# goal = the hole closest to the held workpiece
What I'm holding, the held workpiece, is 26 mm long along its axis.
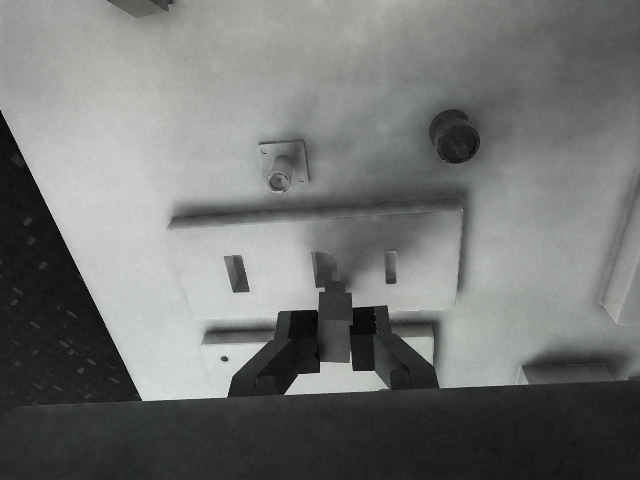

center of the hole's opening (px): [325, 270]
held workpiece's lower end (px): [334, 296]
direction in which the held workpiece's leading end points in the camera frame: [0.03, -0.53, 0.85]
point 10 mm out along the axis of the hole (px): [324, 285]
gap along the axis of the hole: 6.7 mm
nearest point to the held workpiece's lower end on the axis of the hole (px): [324, 280]
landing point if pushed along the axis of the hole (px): [334, 286]
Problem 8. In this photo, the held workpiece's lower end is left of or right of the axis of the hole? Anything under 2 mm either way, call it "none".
right
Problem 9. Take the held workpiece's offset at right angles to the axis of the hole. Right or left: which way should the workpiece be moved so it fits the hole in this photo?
left
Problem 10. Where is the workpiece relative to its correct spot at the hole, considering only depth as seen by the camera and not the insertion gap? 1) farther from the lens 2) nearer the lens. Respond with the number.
1
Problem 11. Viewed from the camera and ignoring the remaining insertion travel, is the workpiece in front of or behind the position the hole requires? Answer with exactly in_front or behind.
behind
